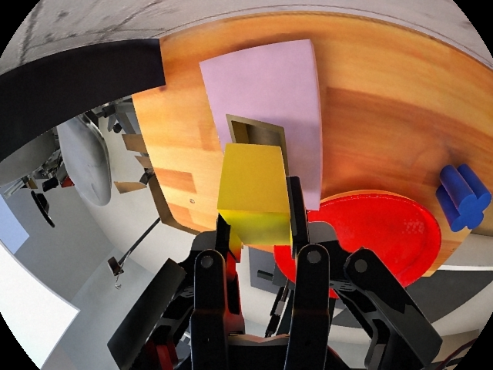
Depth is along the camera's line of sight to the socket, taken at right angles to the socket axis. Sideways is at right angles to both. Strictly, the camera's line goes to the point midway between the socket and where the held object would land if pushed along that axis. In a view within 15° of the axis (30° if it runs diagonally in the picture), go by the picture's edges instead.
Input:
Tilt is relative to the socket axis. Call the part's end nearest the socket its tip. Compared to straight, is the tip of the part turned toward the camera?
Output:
Yes
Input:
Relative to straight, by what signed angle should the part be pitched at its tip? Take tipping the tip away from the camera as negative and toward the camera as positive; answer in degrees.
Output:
-4°
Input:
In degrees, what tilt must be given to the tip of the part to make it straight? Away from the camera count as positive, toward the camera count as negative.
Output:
+4°
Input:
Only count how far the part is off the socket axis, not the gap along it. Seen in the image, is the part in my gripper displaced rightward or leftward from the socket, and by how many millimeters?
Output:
Rightward, 5 mm
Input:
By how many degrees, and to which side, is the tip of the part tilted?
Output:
24° to the left
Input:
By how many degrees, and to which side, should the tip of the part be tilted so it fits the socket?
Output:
24° to the right
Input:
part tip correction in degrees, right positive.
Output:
24
